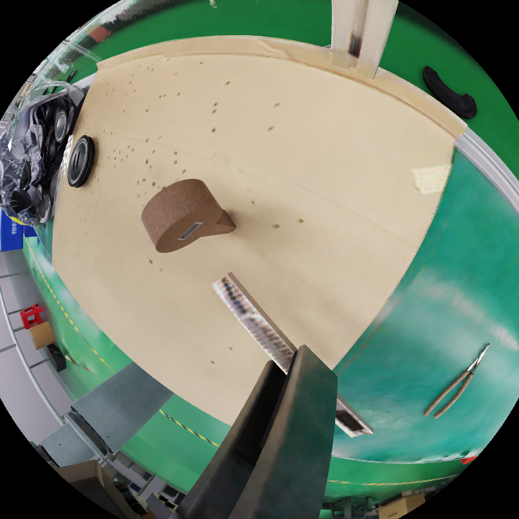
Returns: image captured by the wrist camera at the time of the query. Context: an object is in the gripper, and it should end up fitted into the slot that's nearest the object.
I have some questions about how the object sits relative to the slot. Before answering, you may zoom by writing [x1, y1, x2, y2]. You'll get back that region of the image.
[140, 170, 350, 380]
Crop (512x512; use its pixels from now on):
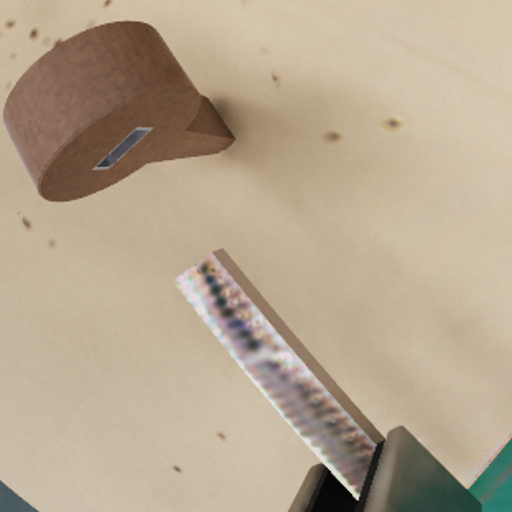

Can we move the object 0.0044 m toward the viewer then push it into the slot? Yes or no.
No. That move goes the wrong way. Swing the object's rear end 4° to the left and 4° away from the viewer, pivoting on its leading end. Turn it 6° clockwise, as seen from its rear end. Shift the object 0.0044 m away from the viewer. Then slide it straight in.

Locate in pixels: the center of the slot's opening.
(122, 148)

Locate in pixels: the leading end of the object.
(194, 261)

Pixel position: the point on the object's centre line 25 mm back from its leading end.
(270, 356)

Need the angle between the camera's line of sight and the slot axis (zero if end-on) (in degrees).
70°

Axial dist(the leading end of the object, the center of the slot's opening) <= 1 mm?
No

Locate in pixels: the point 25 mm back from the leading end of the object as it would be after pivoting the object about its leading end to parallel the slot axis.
(263, 361)

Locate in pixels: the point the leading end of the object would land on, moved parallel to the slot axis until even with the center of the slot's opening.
(119, 142)

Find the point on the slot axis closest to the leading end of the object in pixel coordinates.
(194, 263)
